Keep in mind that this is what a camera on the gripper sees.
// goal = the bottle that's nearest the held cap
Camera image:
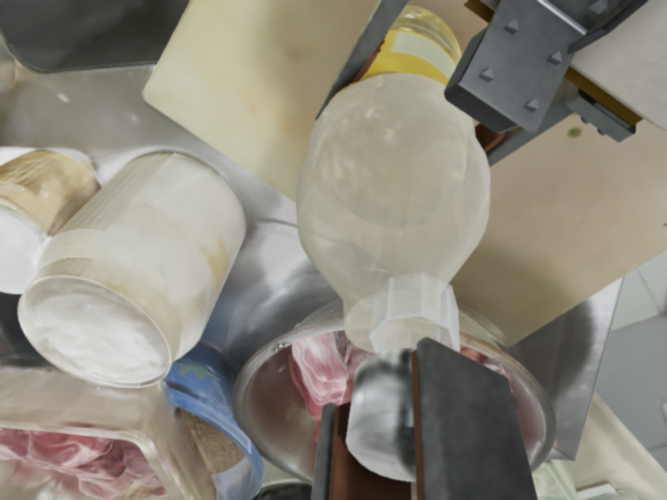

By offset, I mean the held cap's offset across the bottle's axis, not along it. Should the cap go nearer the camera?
Yes
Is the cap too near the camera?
No
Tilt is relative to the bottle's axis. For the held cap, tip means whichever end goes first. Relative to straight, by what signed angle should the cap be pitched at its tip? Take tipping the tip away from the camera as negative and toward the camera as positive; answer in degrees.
-4°
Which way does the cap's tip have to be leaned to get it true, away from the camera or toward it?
Away
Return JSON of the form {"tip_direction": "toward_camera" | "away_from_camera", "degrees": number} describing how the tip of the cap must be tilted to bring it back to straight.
{"tip_direction": "away_from_camera", "degrees": 4}
